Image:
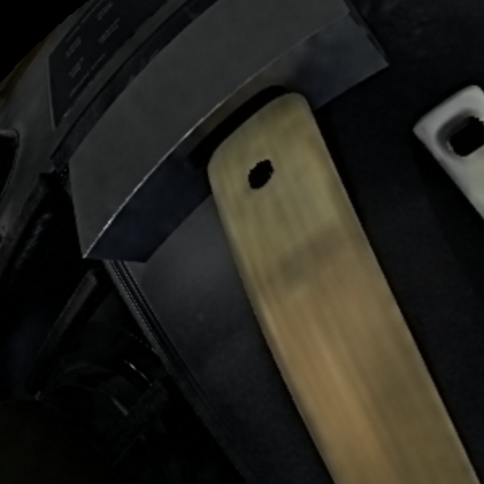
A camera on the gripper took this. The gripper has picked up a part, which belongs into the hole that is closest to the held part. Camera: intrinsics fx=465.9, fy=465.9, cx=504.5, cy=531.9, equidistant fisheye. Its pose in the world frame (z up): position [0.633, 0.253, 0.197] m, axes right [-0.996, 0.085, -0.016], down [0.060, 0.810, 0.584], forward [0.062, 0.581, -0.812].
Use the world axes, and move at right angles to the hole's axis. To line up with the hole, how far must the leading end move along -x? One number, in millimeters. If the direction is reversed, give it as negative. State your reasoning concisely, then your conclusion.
Move right ≈ -3.6 mm, along [-0.89, -0.20, -0.41]
Move to the far side ≈ -0.2 mm, along [0.30, 0.41, -0.86]
x: -3.6 × -0.89 + -0.2 × 0.3 = 3.1 mm
Answer: -3.1
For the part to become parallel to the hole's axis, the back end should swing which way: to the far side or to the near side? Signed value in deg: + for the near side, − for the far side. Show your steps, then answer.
If it were straight, the part would be seen about 46° from end-on
It's seen about 42° from end-on
Its back end leans 46 - 42 = 4° to the near side, so its leading end points to the far side
Answer: -4
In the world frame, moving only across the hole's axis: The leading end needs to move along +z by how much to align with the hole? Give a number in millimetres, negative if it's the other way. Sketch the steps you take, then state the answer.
Move right ≈ -3.6 mm, along [-0.89, -0.20, -0.41]
Move to the far side ≈ -0.2 mm, along [0.30, 0.41, -0.86]
z: -3.6 × -0.41 + -0.2 × -0.86 = 1.6 mm
Answer: 1.6
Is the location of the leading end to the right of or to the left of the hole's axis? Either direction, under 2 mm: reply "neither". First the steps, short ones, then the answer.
Leading end at (250, 127), hole at (232, 127)
Gap along the axis ≈ 2.4 mm
Pushed straight in, it lands at (248, 121)
Its miss has a component of 17.0 px right
Scale that way ≈ 4.78 px/mm
Offset = 17.0 / 4.78 = 3.6 mm
Answer: Right
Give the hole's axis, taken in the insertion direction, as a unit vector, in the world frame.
[0.34, -0.89, -0.30]
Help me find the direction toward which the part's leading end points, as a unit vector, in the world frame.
[0.36, -0.86, -0.36]
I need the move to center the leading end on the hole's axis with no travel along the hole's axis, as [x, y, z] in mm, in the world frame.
[3.1, 0.7, 1.6]
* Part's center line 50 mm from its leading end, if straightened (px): (326, 309)
